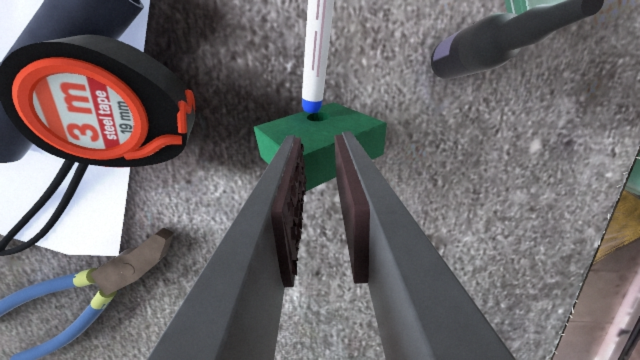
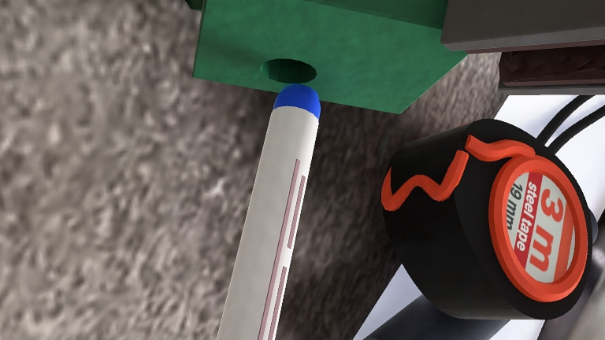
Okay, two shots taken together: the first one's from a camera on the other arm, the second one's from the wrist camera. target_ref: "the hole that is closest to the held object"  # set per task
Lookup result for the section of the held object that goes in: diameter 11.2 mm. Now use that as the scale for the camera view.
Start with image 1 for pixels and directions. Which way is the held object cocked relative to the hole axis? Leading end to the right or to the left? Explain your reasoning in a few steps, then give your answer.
Leading end at (311, 113)
30 mm back along its center line: (316, 54)
If it were straight, that would be at (305, 54)
The difference has a component of 10.4 px to the right
At about 2.02 px/mm, that's 10.4 / 2.02 = 5.1 mm
Its back end leans asin(5.1 / 30) = 10° that way, so its leading end points to the left
=> Left

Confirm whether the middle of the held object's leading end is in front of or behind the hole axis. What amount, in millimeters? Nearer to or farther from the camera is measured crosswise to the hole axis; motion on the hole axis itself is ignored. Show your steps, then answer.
Image 1: leading end at (311, 113), hole at (318, 116)
Image 2: leading end at (301, 87), hole at (288, 71)
Let g be the gap along the axis, d the offset away from image 1's camera, and s the offset to the right in image 1
s ≈ -4.0 mm
In image 1 it looks 2.3 mm out along the axis: 0.93 g + 0.37 d + 0.01 s = 2.3
In image 2 it looks 3.6 mm across the axis (right is positive): -0.67 d - 0.74 s = 3.6
Solving: g = 2.9 mm, d = -1.0 mm
=> 1.0 mm in front

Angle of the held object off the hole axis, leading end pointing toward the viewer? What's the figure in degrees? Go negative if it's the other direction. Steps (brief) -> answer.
If it were straight, the held object would be seen about 69° from end-on
It's seen about 68° from end-on
Its back end leans 69 - 68 = 1° toward the viewer, so its leading end points away from the viewer
=> -1

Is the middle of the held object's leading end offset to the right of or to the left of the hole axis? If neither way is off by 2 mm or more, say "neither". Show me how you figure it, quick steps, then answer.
Leading end at (311, 113), hole at (318, 116)
Gap along the axis ≈ 2.9 mm
Pushed straight in, it lands at (311, 117)
Its miss has a component of 6.9 px to the left
Scale that way ≈ 1.73 px/mm
Offset = 6.9 / 1.73 = 4.0 mm
=> Left

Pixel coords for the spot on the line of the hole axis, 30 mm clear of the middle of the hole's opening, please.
(314, 59)

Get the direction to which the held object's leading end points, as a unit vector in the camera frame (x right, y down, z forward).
[-0.11, 0.79, 0.60]

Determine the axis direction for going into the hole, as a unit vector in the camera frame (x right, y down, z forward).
[0.06, 0.80, 0.59]

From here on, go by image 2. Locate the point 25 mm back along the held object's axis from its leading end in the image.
(280, 181)

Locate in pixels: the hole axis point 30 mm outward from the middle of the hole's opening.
(276, 193)

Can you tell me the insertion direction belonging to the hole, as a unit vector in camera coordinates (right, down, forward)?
[0.09, -0.96, 0.28]

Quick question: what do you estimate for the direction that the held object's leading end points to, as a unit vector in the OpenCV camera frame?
[0.19, -0.90, 0.40]

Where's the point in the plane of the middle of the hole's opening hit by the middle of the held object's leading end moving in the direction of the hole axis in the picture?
(302, 76)

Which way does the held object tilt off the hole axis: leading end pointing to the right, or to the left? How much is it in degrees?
6 degrees right

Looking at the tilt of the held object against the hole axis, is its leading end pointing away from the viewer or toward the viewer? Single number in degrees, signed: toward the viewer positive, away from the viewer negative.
-8

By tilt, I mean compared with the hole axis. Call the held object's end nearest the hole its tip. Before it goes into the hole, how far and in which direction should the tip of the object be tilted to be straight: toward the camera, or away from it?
8° toward the camera
